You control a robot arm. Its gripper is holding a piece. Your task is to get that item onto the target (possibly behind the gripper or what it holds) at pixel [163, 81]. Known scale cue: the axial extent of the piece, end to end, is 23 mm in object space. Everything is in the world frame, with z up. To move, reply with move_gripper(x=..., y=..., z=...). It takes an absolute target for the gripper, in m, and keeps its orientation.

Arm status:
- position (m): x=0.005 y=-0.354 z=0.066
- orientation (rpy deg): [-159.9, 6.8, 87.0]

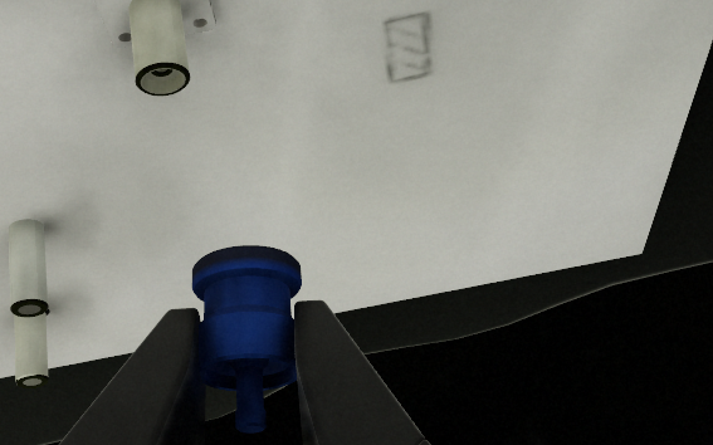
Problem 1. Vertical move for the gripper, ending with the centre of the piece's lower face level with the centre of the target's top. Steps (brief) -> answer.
Now at x=0.005 y=-0.354 z=0.066
Move by x=0.000 y=0.000 z=-0.036
x: 0.005 + 0.000 = 0.005
y: -0.354 + 0.000 = -0.354
z: 0.066 - 0.036 = 0.030
Answer: move_gripper(x=0.005, y=-0.354, z=0.030)
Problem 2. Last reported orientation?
[-159.9, 6.8, 87.0]
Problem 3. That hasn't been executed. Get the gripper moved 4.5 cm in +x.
move_gripper(x=0.050, y=-0.354, z=0.066)
